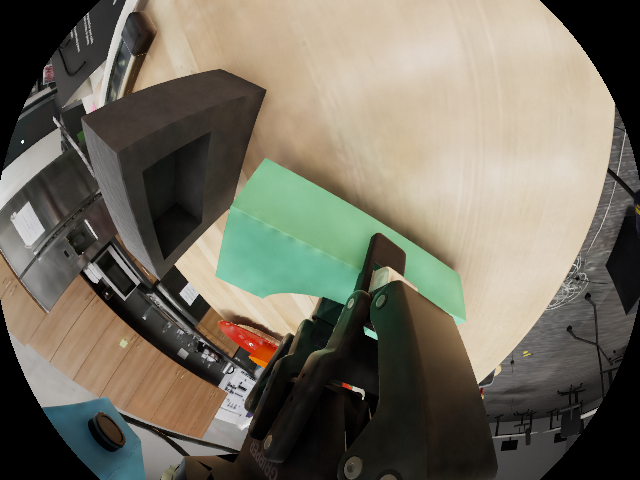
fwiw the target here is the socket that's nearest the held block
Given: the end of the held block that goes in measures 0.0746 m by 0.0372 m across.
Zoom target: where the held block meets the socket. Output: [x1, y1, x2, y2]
[110, 30, 450, 370]
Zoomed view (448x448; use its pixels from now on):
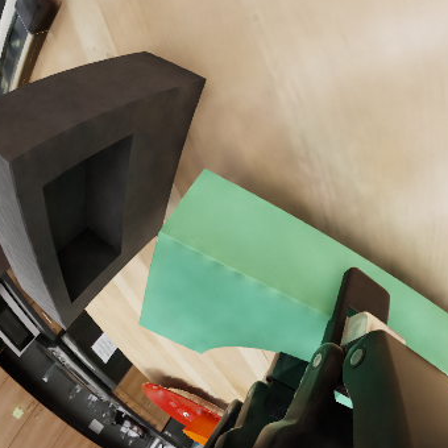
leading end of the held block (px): (163, 256)
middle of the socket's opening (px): (92, 230)
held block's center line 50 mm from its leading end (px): (265, 307)
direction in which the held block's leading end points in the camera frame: [-0.86, -0.44, -0.26]
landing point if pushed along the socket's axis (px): (108, 216)
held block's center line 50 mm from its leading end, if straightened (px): (260, 323)
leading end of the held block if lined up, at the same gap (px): (148, 273)
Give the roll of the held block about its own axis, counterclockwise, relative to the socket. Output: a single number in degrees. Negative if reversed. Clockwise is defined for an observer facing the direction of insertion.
-0.2
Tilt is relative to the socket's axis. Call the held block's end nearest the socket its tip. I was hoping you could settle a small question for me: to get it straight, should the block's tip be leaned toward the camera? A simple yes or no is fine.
No
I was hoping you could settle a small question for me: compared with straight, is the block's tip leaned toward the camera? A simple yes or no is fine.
Yes
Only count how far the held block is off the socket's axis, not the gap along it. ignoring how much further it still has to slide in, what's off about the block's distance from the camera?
it's too far
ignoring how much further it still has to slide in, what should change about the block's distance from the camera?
make it closer
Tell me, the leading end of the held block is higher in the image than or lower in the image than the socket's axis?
higher
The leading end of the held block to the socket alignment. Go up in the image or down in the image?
down
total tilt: 12.1°
